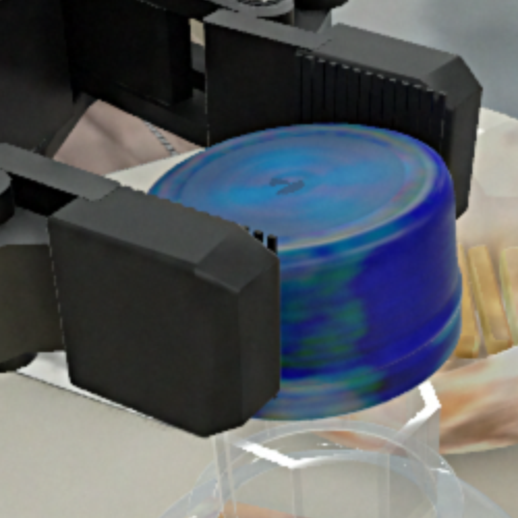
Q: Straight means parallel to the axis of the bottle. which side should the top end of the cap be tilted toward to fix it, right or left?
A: right
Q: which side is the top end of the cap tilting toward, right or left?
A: left
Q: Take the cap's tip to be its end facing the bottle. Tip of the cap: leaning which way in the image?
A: Right
